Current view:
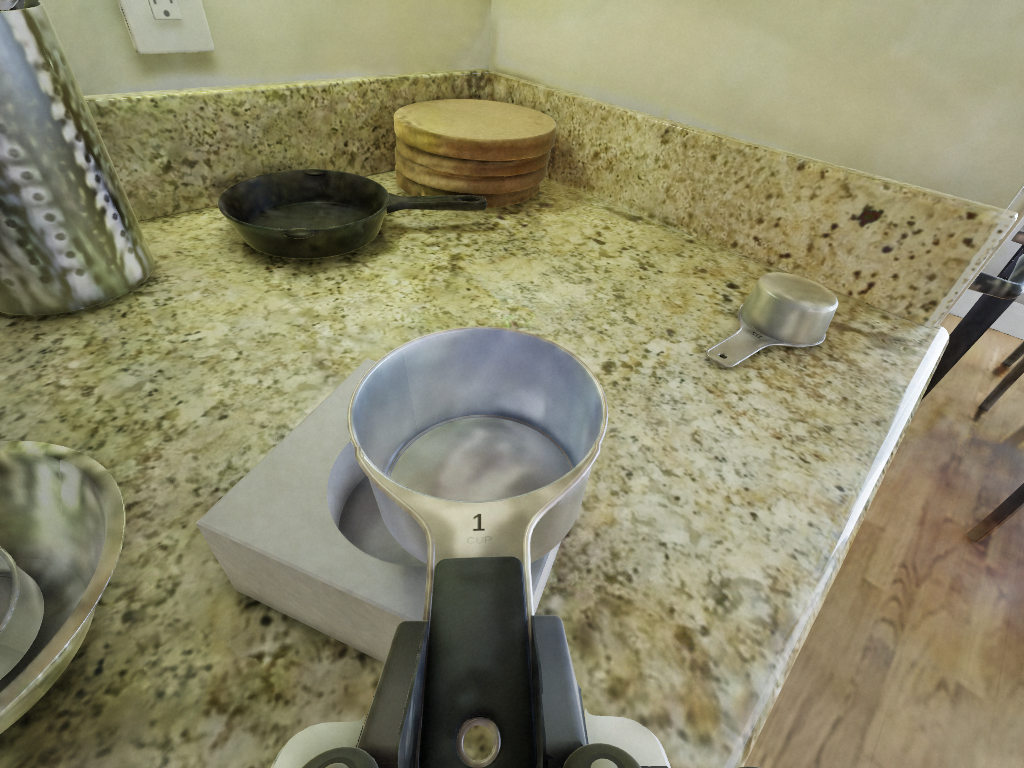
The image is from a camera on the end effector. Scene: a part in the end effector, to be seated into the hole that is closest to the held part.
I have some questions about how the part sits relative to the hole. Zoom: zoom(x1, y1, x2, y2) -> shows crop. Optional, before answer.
zoom(260, 140, 840, 720)
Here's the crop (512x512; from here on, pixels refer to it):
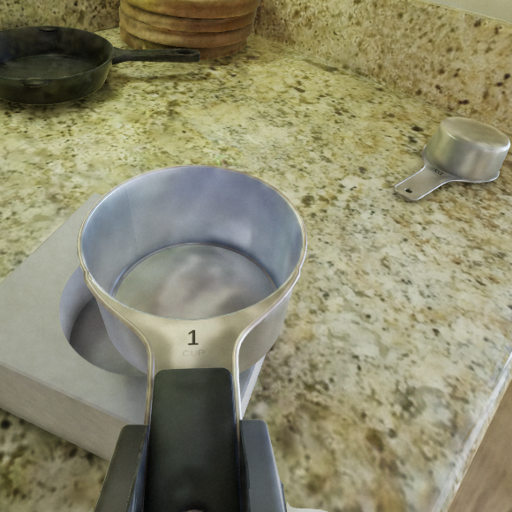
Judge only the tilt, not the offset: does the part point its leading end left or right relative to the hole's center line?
right
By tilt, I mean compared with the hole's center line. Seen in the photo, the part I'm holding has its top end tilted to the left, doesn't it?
Yes
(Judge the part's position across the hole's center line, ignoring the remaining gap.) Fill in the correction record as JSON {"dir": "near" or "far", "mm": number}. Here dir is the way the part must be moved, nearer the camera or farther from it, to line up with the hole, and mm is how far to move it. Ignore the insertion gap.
{"dir": "far", "mm": 15}
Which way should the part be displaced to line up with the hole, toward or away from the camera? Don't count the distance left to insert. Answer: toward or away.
away
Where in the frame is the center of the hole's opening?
(148, 296)
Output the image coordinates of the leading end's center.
(195, 303)
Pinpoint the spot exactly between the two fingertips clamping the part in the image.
(195, 459)
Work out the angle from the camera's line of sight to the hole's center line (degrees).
38.4 degrees
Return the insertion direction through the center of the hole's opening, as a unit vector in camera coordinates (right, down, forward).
[-0.08, 0.75, 0.66]
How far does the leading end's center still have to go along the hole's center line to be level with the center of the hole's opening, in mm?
14 mm
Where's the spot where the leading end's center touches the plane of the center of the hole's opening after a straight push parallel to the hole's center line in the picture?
(194, 321)
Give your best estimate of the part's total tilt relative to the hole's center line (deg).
3.3 degrees
